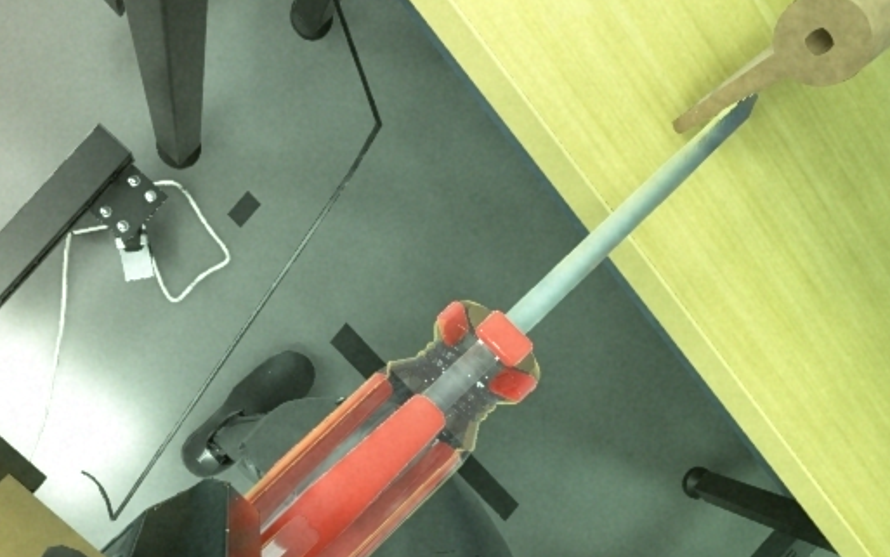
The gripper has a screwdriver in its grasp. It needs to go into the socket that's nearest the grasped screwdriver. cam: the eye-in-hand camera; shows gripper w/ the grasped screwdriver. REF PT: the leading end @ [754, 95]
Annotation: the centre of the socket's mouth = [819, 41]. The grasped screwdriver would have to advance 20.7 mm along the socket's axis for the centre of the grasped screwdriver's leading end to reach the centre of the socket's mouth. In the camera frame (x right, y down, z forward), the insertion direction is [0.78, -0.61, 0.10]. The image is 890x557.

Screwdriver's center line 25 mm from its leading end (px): [679, 167]
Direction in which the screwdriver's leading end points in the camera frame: [0.73, -0.67, 0.12]
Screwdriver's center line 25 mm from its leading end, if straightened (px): [671, 161]
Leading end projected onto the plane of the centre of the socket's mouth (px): [820, 43]
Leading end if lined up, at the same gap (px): [753, 94]

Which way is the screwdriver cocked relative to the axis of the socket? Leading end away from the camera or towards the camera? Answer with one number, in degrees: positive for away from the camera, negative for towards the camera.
1

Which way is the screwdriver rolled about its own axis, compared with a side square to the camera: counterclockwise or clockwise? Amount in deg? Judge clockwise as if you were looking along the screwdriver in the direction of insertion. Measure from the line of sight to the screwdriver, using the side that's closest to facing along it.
18° clockwise

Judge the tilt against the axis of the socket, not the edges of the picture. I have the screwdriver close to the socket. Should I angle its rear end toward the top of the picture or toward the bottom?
Top
